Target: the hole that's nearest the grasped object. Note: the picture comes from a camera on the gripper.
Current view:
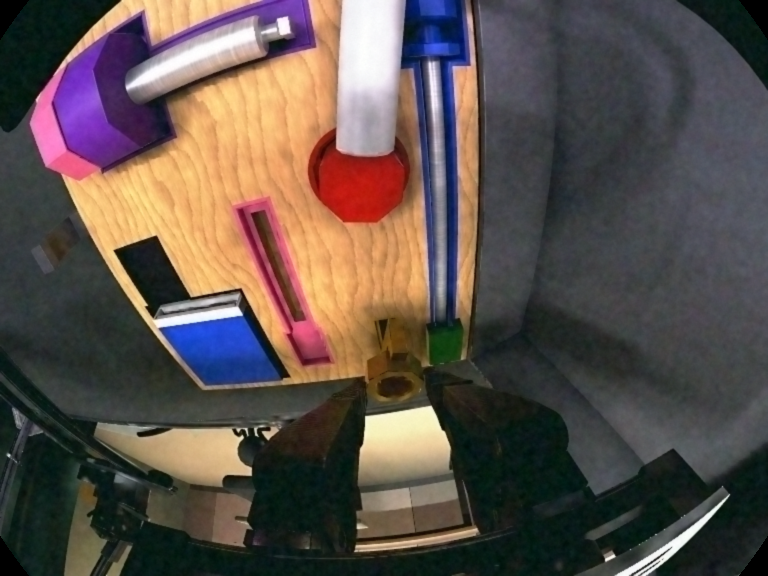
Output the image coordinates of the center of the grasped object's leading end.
(389, 342)
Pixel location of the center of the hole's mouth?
(389, 344)
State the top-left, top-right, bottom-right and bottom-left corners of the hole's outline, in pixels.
(375, 321), (394, 318), (401, 364), (384, 366)
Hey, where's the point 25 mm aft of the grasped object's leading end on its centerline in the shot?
(394, 382)
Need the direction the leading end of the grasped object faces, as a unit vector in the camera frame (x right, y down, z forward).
[-0.08, -0.63, 0.78]
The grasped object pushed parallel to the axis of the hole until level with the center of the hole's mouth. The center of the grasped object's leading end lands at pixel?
(389, 341)
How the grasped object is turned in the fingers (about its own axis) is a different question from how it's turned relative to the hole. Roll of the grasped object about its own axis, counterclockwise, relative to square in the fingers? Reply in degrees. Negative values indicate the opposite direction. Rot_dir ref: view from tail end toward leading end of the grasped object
-12.4
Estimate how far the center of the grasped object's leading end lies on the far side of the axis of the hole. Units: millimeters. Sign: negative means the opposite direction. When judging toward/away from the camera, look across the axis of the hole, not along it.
-2.7
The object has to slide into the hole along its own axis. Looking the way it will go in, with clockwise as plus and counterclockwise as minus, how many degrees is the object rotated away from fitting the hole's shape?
+15.3°
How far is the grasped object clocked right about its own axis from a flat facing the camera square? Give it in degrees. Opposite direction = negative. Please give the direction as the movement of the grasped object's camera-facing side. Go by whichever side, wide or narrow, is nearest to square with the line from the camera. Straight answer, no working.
+13.4
